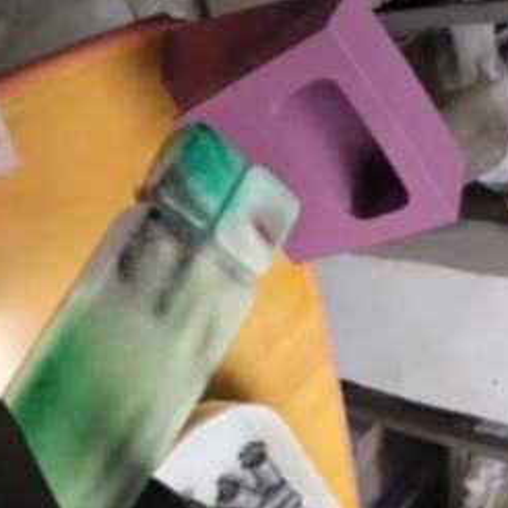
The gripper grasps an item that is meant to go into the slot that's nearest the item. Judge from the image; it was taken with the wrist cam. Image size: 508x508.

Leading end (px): (244, 162)
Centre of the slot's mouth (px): (343, 155)
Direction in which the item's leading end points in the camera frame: [0.52, -0.82, 0.25]
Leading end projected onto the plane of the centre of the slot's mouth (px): (265, 130)
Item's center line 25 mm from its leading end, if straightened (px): (179, 260)
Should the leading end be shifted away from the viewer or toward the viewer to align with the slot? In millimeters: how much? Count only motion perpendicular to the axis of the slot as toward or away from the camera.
Toward, 4 mm
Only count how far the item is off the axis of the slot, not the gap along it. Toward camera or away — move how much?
4 mm toward the camera.
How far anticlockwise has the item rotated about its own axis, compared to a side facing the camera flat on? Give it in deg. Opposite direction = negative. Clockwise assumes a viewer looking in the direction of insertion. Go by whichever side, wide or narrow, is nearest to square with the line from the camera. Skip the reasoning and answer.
-24
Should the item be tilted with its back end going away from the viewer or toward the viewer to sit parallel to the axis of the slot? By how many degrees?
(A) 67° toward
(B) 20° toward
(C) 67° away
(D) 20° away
B
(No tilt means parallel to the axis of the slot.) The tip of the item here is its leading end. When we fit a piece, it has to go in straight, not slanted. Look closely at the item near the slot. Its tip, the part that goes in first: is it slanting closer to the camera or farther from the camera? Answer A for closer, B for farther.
A
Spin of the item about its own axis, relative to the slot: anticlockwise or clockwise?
Anticlockwise
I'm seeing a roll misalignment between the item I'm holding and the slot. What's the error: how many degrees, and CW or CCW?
2° CCW
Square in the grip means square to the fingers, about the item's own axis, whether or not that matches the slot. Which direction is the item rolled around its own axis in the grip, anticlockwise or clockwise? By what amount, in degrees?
Clockwise, 3°
